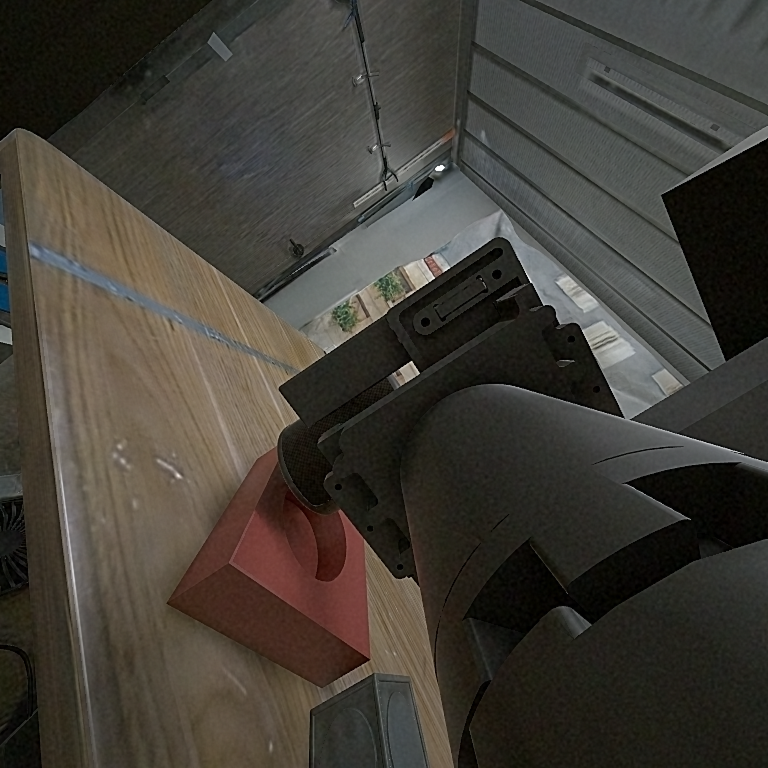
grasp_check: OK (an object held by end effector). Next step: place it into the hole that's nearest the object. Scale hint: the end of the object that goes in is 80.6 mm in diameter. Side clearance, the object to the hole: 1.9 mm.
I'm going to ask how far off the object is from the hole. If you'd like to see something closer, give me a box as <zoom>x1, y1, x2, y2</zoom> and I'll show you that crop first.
<zoom>120, 360, 410, 650</zoom>
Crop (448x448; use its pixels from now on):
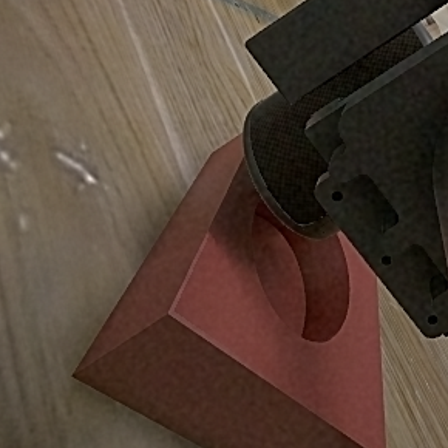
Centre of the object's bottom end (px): (293, 167)
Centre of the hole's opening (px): (306, 253)
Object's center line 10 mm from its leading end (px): (308, 157)
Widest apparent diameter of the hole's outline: 163 px
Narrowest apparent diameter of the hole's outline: 89 px
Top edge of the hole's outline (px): (273, 186)
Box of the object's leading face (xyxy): [240, 106, 336, 240]
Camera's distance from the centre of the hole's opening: 24.9 cm
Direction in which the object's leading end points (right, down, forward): [-0.83, 0.55, 0.06]

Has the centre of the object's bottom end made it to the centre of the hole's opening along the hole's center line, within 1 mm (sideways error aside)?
No
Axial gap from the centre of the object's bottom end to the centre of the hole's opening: 27 mm
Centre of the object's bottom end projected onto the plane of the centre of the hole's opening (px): (253, 194)
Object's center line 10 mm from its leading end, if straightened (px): (308, 157)

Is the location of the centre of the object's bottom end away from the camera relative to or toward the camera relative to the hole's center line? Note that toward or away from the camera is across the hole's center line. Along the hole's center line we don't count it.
Toward

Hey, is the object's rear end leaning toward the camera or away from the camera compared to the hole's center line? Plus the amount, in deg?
Away, 1°

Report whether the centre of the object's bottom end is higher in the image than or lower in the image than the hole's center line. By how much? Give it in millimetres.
Higher, 43 mm
